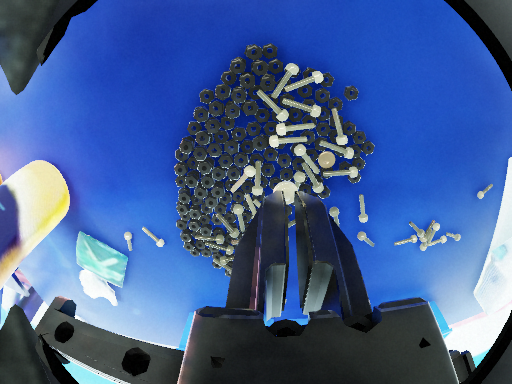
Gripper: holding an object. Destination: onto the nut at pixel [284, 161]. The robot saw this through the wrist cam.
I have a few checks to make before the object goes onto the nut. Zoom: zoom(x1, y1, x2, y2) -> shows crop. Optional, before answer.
zoom(230, 120, 330, 220)
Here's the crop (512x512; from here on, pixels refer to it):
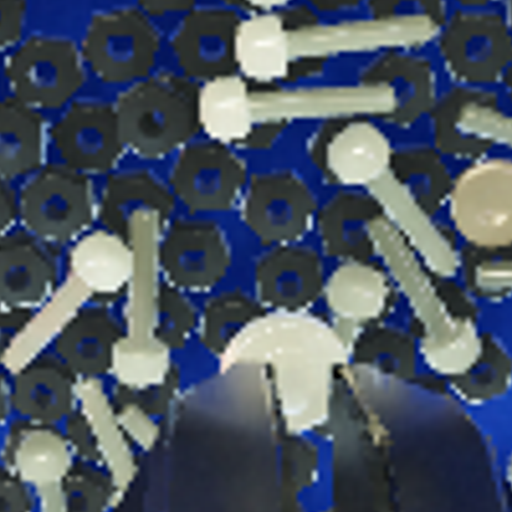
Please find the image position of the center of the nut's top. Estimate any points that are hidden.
(279, 212)
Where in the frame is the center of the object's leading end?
(285, 369)
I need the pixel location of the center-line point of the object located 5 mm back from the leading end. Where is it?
(288, 395)
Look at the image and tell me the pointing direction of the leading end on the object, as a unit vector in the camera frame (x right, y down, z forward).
[0.05, -0.46, 0.89]
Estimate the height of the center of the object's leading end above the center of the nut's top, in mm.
26.3
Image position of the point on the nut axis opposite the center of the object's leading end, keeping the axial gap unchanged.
(300, 317)
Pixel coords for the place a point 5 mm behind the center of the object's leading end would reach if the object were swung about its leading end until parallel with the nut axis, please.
(289, 396)
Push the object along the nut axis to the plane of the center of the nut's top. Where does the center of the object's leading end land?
(267, 257)
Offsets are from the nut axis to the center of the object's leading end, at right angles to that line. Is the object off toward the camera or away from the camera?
away from the camera
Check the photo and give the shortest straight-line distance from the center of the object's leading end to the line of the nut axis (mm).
5.5
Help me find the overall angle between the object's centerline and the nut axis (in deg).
0.8
